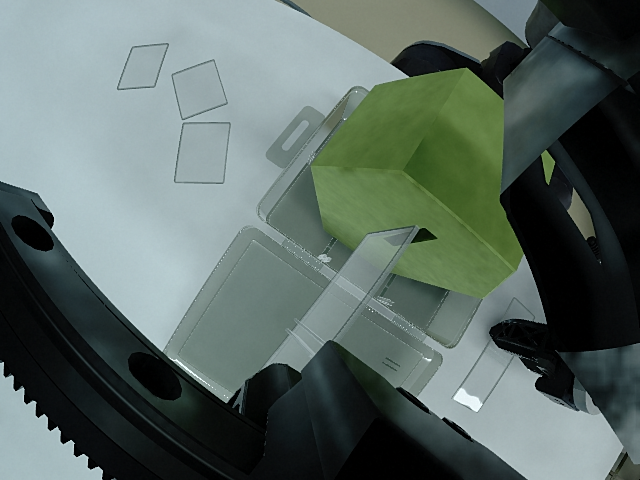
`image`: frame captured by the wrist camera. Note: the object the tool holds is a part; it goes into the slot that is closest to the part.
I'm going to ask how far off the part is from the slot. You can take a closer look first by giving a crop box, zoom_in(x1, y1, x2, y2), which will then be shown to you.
zoom_in(270, 150, 540, 420)
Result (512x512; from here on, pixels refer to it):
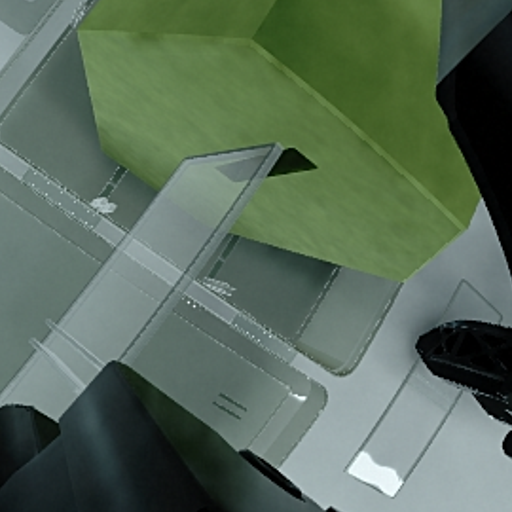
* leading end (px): [227, 153]
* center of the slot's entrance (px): [259, 167]
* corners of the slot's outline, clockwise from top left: [213, 167], [293, 146], [319, 168], [234, 182]
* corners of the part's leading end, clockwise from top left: [183, 157], [278, 141], [285, 148], [189, 162]
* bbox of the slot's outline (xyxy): [213, 146, 319, 182]
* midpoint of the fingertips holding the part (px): [22, 434]
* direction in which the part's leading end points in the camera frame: [0.61, -0.76, 0.23]
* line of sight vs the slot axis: 72°
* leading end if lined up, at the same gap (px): [251, 179]
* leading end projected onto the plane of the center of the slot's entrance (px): [235, 141]
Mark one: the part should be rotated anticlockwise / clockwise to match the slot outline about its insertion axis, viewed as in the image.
anticlockwise
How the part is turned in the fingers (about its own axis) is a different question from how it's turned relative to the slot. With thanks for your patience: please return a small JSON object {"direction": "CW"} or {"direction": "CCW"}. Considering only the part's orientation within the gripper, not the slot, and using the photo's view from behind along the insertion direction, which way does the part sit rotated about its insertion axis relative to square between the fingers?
{"direction": "CW"}
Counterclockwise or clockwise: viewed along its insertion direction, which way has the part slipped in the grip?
It has slipped clockwise in the grip.
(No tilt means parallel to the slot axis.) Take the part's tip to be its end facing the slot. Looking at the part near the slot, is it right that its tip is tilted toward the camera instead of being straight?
No
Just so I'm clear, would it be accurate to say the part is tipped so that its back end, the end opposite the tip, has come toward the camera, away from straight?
Yes
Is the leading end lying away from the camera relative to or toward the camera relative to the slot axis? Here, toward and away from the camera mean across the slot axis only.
toward
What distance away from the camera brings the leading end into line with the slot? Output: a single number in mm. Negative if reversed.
7
